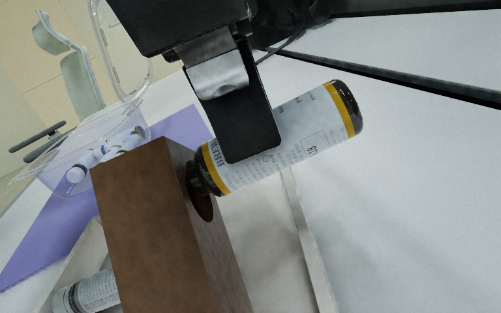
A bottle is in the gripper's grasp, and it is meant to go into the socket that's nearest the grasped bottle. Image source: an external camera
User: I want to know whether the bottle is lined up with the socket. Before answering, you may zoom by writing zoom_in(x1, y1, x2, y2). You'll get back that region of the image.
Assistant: zoom_in(120, 0, 390, 270)
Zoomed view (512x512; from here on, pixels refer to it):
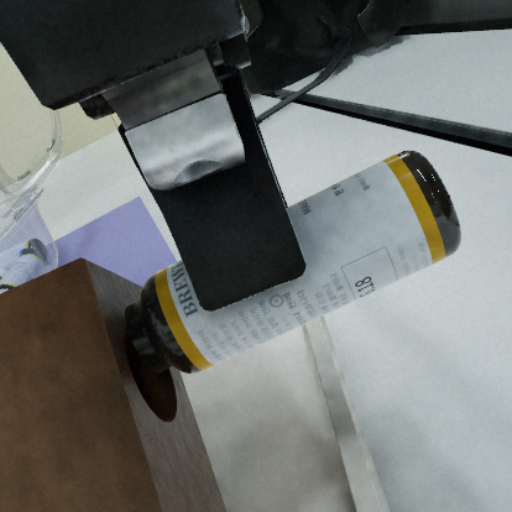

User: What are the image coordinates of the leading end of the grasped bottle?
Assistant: [144, 338]

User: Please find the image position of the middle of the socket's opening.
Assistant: [152, 370]

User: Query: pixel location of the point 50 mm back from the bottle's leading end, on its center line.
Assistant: [353, 238]

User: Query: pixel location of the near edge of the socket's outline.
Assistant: [134, 379]

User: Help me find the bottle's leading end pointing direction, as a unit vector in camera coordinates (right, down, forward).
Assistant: [-0.89, 0.43, 0.14]

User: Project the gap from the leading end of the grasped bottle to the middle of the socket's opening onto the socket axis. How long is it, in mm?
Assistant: 2.4 mm

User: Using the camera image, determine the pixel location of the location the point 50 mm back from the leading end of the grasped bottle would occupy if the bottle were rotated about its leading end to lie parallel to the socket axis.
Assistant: [358, 248]

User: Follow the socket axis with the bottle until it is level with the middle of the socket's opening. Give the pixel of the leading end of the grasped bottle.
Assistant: [134, 342]

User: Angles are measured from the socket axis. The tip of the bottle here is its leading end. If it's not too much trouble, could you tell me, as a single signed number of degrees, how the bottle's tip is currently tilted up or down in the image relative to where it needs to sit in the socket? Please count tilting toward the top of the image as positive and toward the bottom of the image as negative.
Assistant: -3°

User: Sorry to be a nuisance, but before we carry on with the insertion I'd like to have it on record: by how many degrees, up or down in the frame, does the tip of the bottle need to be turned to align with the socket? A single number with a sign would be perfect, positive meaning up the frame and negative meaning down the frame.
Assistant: +3°

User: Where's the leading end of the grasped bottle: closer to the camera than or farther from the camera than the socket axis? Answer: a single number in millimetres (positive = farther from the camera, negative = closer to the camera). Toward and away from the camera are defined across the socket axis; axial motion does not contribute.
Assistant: -3.5
